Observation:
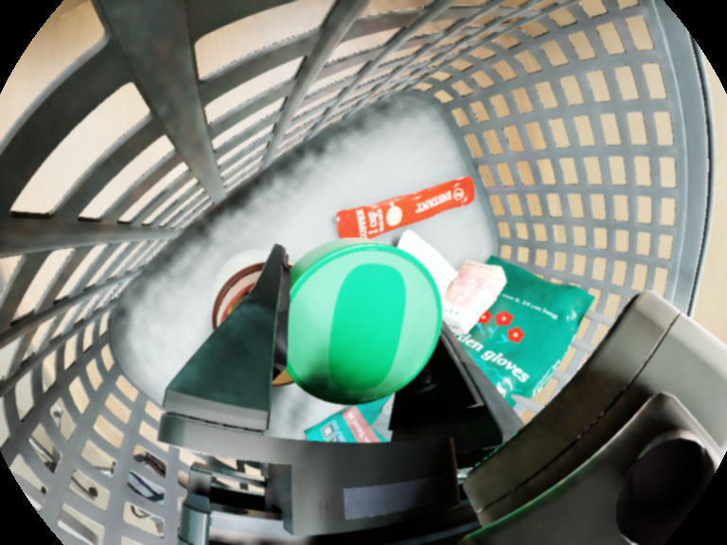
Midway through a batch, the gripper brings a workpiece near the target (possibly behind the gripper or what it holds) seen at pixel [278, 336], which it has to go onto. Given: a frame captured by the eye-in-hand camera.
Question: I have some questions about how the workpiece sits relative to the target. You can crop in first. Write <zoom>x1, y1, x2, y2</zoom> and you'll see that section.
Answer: <zoom>130, 90, 490, 450</zoom>
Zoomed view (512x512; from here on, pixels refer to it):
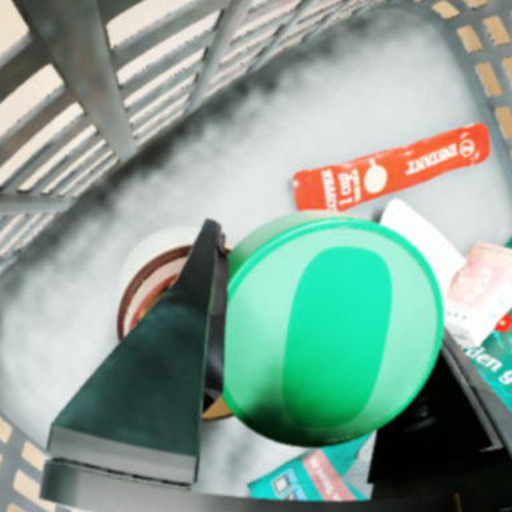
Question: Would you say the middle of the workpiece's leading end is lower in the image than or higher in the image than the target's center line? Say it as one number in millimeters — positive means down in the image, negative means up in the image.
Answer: -13.8
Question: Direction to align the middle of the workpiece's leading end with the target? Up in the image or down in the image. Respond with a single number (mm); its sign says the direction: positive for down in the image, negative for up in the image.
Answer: 13.8
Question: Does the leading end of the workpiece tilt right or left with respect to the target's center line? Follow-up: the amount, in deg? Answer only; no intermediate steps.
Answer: 9° right
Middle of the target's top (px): [211, 349]
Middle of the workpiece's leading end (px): [315, 320]
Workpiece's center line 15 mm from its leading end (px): [331, 338]
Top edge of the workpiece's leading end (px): [313, 209]
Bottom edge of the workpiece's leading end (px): [317, 411]
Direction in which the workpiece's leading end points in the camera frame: [-0.33, -0.19, 0.92]
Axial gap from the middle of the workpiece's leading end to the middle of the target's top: 21.9 mm
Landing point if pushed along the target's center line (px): [288, 299]
